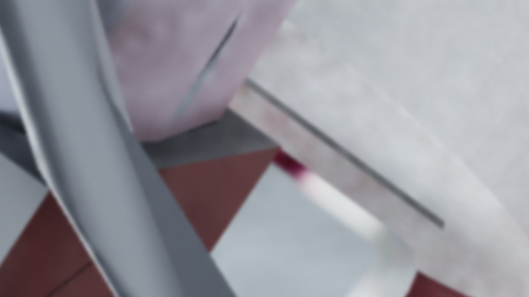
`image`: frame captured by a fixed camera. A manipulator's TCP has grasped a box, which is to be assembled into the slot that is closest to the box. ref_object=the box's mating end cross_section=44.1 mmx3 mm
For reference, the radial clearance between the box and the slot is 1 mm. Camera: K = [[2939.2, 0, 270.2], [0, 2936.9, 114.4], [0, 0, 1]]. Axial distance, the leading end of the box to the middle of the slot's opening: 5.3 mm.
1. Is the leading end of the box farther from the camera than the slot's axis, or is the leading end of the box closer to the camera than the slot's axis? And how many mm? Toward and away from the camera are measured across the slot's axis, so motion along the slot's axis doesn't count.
farther, 0.6 mm
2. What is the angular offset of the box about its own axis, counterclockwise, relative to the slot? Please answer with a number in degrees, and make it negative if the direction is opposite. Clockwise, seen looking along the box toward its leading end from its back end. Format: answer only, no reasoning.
2
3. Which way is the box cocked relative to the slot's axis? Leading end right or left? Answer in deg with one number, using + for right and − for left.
-1
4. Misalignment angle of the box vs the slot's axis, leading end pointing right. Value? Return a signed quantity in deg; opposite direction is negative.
-1
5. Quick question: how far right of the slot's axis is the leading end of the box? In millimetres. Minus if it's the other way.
2.6
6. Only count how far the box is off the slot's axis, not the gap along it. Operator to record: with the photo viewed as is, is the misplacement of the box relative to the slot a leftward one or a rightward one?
Rightward
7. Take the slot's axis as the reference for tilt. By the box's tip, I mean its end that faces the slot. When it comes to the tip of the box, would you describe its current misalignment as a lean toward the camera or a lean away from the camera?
Toward
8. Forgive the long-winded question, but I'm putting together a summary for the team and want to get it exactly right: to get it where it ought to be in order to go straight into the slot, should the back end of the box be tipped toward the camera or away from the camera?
Toward
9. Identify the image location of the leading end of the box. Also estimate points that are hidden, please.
(318, 176)
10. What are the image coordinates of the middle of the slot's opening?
(326, 139)
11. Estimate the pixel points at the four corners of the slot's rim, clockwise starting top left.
(209, 49), (444, 222), (443, 230), (210, 59)
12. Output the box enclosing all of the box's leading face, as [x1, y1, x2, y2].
[215, 101, 421, 252]
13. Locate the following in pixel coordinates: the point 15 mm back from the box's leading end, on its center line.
(260, 252)
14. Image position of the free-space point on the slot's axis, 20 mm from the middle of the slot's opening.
(248, 237)
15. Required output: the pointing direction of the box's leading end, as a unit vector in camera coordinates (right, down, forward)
[0.60, -0.79, 0.12]
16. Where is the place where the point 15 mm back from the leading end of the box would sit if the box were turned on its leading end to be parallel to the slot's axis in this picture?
(259, 250)
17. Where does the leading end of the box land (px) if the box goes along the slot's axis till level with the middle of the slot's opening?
(338, 150)
